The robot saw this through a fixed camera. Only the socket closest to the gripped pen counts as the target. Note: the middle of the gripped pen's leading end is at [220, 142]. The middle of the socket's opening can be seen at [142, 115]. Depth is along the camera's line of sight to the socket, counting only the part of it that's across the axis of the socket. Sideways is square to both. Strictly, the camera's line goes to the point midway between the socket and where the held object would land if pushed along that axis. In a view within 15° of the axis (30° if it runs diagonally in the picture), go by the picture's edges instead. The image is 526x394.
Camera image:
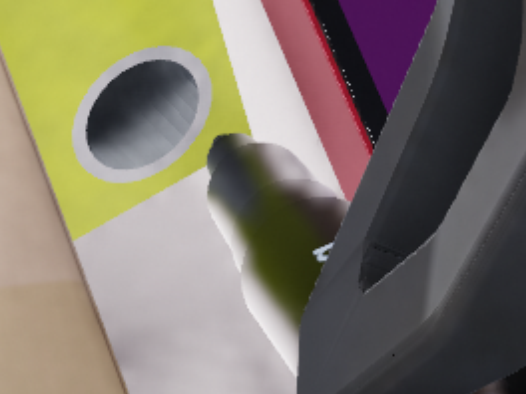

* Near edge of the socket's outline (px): [110, 81]
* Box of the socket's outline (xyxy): [86, 59, 198, 169]
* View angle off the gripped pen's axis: 23°
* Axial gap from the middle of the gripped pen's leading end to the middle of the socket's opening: 2.0 mm
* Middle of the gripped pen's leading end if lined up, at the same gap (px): [152, 125]
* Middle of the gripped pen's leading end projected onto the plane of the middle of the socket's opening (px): [211, 131]
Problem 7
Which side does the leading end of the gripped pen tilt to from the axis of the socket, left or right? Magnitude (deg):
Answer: 3° right
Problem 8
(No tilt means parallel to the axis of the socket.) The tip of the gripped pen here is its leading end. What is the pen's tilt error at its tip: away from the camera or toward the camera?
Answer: The tip is off by 22° away from the camera.
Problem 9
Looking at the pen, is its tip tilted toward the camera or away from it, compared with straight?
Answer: away
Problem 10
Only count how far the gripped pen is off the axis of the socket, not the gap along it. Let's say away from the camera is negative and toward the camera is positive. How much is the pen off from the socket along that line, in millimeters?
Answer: -8.1 mm
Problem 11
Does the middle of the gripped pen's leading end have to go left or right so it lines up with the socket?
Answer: Left
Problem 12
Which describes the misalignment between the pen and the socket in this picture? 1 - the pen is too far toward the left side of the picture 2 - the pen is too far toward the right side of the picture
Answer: 2
